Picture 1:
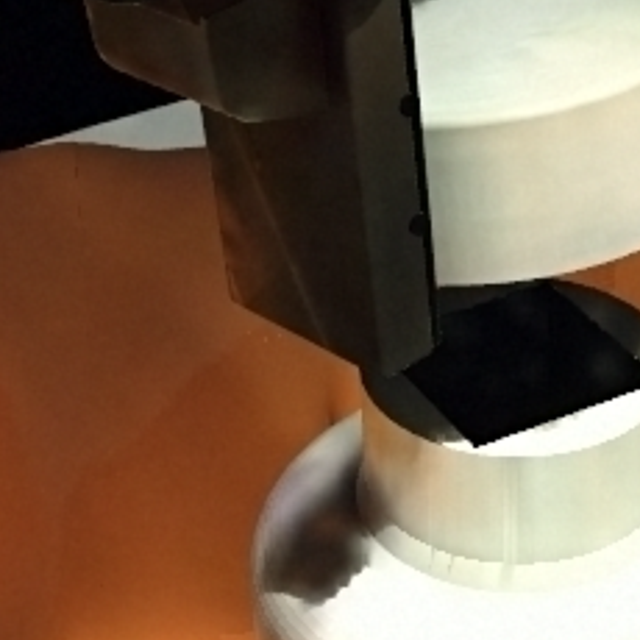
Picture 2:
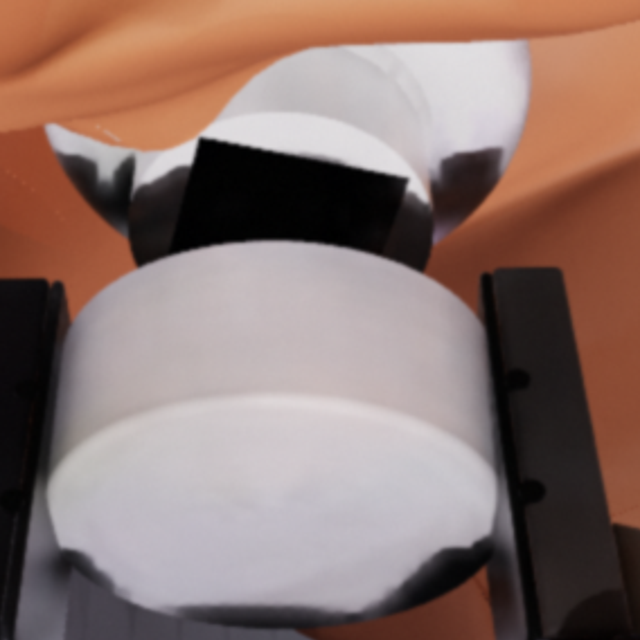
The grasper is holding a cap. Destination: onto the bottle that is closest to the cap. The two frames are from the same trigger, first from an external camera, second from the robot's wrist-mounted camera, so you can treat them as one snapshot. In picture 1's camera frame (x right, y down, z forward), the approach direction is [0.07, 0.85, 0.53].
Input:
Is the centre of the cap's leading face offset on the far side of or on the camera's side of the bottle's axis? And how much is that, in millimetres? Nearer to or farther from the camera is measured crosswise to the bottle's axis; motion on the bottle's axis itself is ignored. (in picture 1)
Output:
far side, 0.3 mm

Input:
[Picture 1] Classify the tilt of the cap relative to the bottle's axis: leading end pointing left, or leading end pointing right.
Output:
right

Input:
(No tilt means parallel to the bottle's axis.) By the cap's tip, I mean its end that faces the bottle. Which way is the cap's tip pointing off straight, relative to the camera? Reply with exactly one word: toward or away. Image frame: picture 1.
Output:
toward

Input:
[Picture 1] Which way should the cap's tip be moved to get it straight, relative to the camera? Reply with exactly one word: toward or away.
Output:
away
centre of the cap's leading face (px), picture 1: [512, 190]
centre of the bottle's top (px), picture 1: [515, 360]
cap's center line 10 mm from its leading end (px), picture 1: [498, 91]
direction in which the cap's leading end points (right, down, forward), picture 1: [0.18, 0.90, 0.40]
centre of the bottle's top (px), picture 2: [280, 235]
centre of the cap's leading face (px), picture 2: [277, 376]
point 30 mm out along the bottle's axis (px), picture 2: [276, 464]
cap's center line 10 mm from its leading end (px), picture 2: [276, 473]
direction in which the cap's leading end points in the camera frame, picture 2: [0.02, -0.74, 0.67]
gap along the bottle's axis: 19.4 mm
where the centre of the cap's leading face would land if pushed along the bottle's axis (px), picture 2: [280, 237]
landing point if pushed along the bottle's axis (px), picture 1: [513, 359]
